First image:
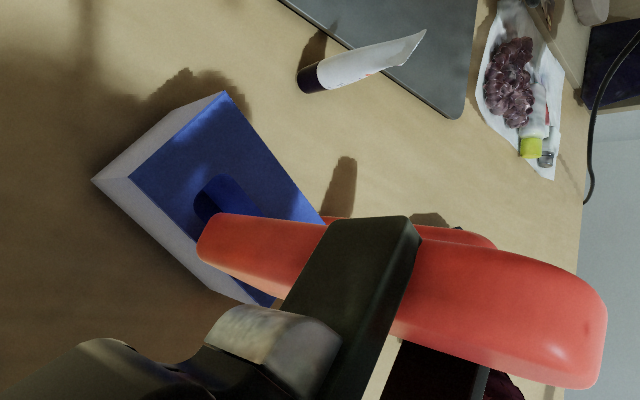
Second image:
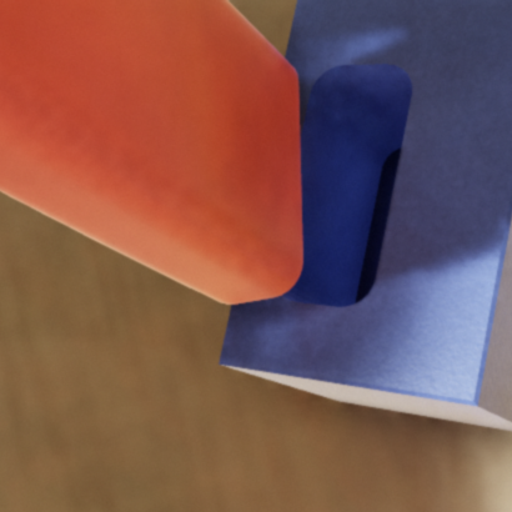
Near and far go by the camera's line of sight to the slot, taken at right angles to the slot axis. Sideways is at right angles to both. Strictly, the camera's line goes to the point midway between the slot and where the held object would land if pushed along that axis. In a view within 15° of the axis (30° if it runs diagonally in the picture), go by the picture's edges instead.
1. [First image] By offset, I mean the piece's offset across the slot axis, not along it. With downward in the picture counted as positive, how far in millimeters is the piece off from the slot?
+11 mm
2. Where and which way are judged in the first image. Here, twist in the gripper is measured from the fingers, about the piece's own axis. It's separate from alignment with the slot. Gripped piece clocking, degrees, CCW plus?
+14°
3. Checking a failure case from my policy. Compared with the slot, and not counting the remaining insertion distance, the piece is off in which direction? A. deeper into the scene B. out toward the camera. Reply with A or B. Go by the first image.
B
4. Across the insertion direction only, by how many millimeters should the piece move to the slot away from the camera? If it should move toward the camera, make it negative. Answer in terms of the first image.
+1 mm
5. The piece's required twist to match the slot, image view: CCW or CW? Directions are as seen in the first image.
CW
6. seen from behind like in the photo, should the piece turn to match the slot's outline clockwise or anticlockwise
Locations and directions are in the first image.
clockwise
